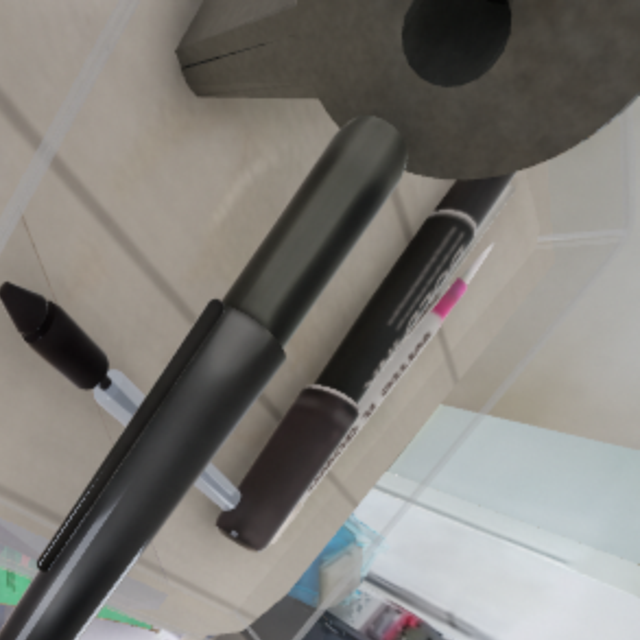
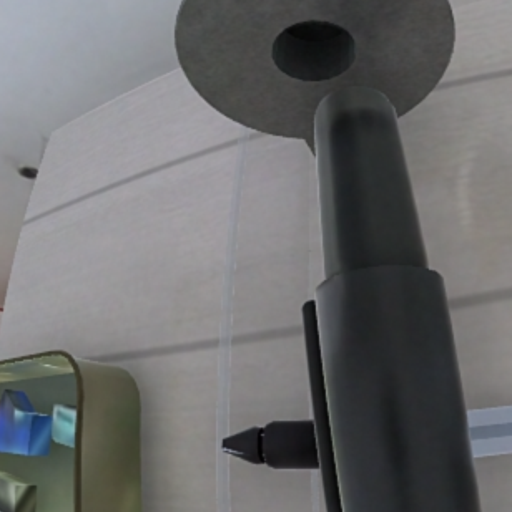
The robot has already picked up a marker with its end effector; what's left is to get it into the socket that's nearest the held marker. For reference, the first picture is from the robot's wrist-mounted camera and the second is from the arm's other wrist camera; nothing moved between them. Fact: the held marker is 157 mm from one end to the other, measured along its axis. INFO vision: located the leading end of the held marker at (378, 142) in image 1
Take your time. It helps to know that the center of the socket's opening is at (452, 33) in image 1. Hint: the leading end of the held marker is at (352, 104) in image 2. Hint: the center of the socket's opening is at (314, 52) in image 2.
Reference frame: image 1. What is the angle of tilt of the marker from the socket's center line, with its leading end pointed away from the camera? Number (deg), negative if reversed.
-5
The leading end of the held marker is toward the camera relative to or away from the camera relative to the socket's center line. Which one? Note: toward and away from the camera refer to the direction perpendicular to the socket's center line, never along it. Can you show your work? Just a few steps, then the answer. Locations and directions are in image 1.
Image 1: leading end at (378, 142), socket at (452, 33)
Image 2: leading end at (352, 104), socket at (314, 52)
Let g be the gap along the axis, d the offset away from image 1's camera, and s the offset to the right in image 1
s ≈ -0.1 mm
In image 1 it looks 12.0 mm out along the axis: 0.74 g + 0.67 d = 12.0
In image 2 it looks 6.6 mm across the axis (right is positive): 0.92 d + 0.4 s = 6.6
Solving: g = 9.7 mm, d = 7.2 mm
Answer: away
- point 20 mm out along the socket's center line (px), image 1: (354, 178)
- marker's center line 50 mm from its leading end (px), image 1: (183, 424)
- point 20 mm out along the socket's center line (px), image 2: (311, 140)
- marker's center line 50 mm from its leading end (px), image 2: (398, 424)
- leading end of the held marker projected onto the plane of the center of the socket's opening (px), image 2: (351, 66)
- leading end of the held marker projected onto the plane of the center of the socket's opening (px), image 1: (421, 78)
